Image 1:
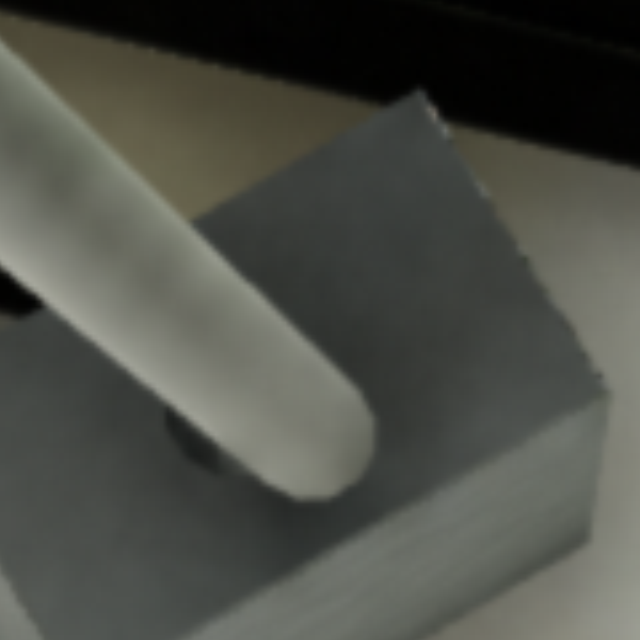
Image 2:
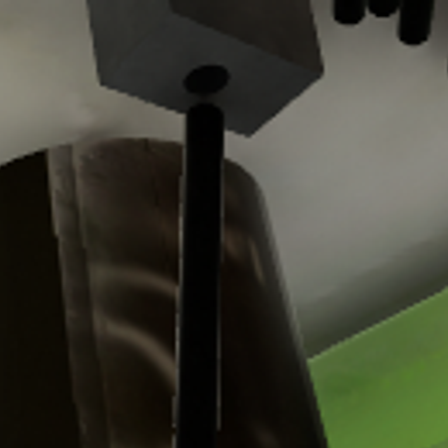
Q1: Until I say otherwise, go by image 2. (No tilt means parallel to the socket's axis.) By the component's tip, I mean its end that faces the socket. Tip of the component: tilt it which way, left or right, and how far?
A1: 9° to the left
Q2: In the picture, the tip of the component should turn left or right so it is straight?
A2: left
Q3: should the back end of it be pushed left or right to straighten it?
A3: right
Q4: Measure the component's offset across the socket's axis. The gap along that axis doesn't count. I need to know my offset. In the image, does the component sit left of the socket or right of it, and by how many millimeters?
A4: Left of it, 0.9 mm
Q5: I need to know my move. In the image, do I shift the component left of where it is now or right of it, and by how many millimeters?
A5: Right of it, 0.9 mm
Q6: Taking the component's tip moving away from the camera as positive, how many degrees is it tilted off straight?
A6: 5°
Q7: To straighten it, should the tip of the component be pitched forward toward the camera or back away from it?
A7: The tip should be pitched forward toward the camera.
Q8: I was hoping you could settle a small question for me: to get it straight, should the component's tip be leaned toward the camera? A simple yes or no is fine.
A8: Yes
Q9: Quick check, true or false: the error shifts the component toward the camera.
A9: False
